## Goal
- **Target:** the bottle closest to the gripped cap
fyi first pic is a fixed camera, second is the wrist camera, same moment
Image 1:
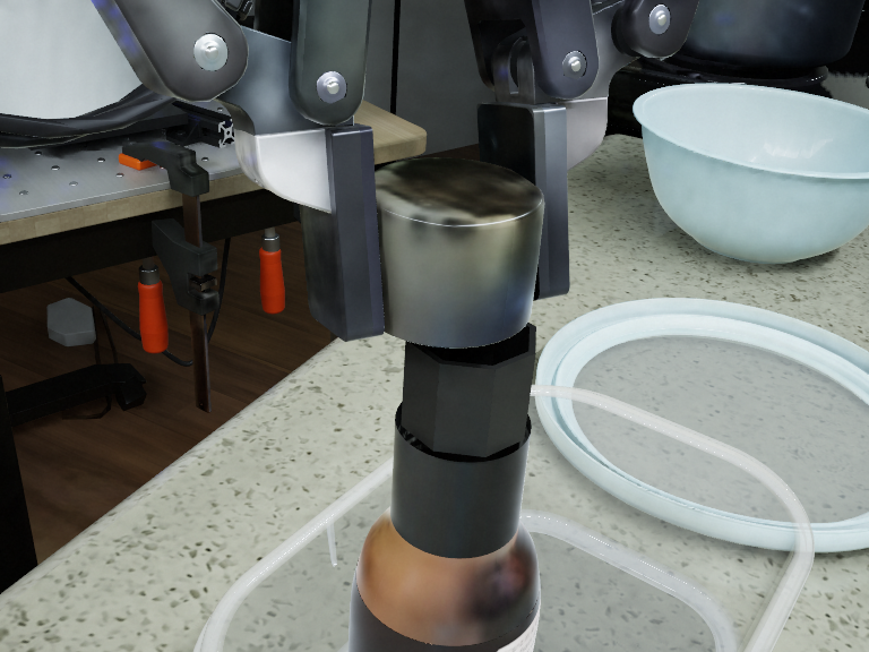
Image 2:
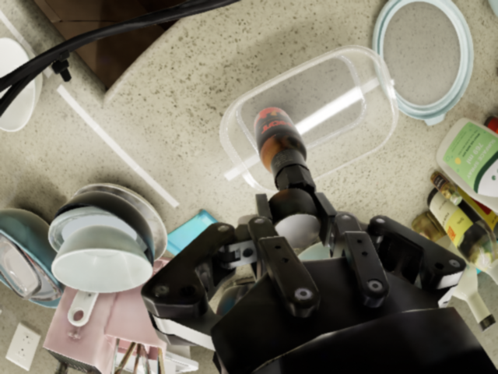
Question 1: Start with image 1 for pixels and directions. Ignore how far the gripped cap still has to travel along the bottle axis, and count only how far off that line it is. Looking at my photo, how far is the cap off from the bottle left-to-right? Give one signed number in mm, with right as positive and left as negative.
-6.1 mm
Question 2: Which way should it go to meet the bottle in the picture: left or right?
Right
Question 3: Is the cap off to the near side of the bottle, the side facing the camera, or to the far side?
near
